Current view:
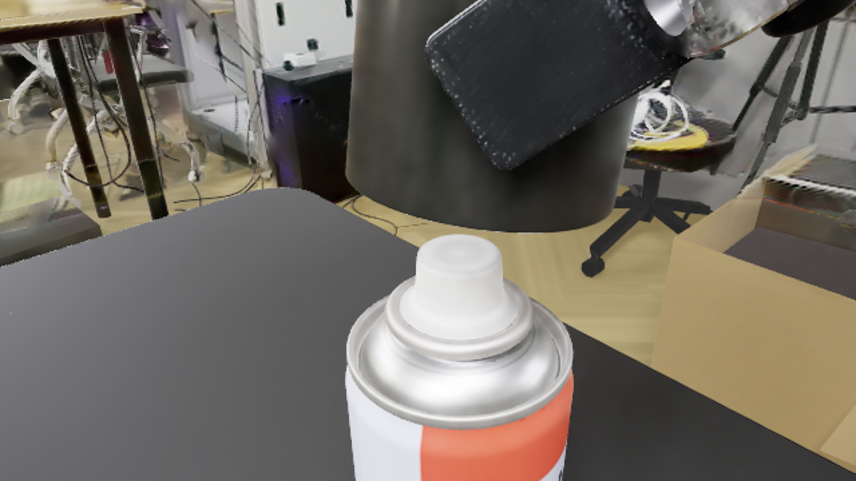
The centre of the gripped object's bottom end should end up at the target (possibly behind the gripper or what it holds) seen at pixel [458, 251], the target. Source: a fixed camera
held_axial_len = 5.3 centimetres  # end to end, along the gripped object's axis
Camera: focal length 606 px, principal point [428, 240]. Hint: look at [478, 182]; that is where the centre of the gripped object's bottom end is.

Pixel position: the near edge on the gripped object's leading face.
[482, 230]

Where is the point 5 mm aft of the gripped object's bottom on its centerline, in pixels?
[482, 157]

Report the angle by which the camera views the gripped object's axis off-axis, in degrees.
73°

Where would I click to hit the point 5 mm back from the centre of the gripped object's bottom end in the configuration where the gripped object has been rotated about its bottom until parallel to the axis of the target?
[479, 158]

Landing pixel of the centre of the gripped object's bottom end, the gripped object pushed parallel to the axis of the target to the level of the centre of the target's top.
[477, 250]

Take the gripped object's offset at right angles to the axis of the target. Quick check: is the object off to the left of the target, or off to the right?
It's off to the right.

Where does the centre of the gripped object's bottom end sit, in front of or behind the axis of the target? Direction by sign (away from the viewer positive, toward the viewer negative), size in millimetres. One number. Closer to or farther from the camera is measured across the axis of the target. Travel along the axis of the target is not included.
1

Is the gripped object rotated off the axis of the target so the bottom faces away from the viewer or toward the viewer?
Toward
